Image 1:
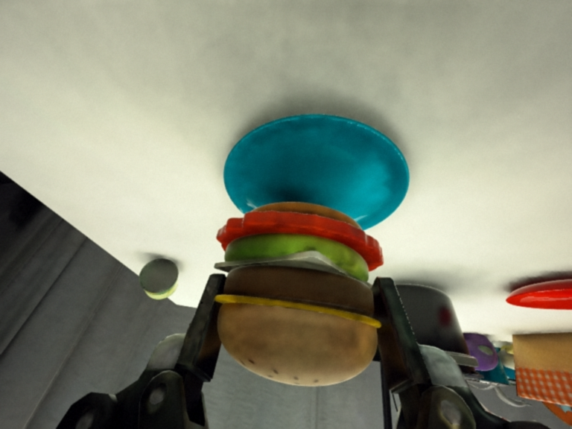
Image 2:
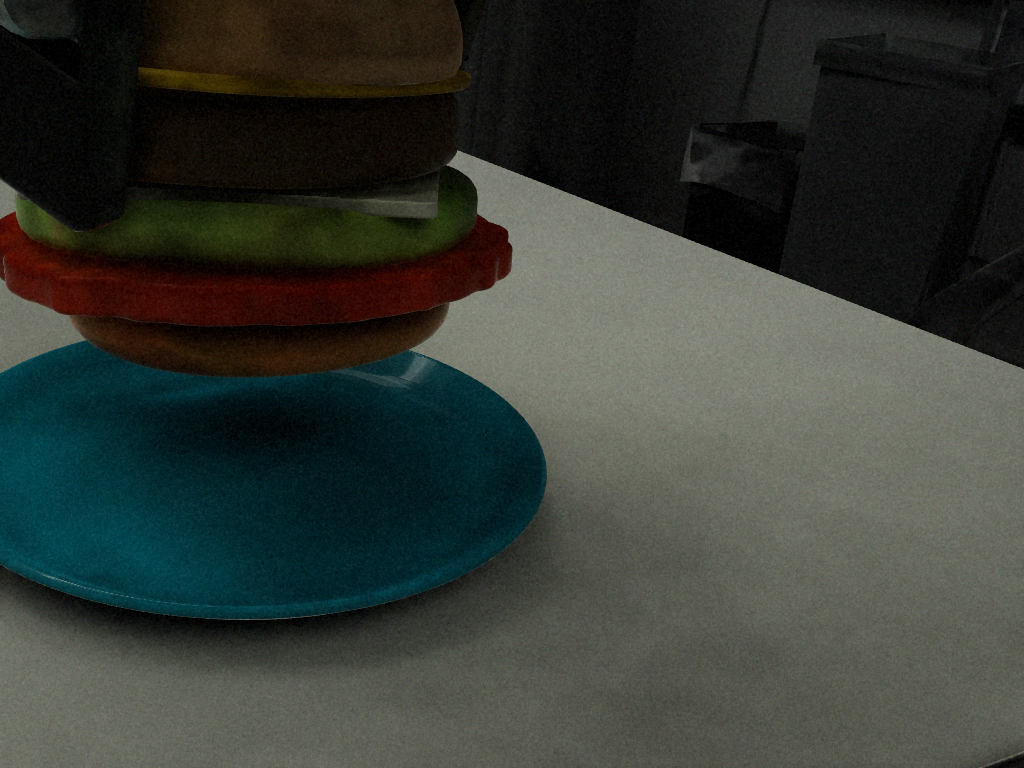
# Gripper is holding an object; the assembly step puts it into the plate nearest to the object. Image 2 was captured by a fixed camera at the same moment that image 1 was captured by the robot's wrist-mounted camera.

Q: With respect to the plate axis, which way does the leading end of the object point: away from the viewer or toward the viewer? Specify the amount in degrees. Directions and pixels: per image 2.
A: toward, 3.9 degrees
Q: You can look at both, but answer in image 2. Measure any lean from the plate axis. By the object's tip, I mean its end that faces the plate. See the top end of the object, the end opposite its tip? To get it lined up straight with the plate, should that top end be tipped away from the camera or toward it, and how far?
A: Toward the camera, 3.9 degrees.
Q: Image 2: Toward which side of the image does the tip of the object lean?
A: Right
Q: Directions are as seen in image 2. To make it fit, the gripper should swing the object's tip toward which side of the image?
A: Left
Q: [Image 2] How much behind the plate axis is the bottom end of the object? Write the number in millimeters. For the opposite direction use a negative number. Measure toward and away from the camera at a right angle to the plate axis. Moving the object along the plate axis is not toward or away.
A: 6.2
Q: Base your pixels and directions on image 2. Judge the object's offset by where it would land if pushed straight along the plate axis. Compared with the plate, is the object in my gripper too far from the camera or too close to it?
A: It's too far from the camera.
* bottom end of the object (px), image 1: (300, 229)
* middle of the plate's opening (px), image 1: (311, 197)
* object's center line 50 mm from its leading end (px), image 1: (290, 333)
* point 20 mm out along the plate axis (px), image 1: (309, 227)
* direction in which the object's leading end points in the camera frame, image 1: [0.12, -0.88, 0.46]
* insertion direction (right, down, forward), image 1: [0.12, -0.83, 0.55]
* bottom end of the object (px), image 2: (263, 319)
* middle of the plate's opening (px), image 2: (256, 436)
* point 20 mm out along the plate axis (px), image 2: (262, 329)
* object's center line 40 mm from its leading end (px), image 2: (257, 77)
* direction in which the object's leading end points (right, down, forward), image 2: [-0.06, 0.93, 0.35]
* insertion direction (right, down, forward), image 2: [-0.14, 0.91, 0.40]
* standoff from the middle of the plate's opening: 19.3 mm
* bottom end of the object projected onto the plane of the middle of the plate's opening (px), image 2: (258, 420)
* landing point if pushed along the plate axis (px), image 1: (303, 201)
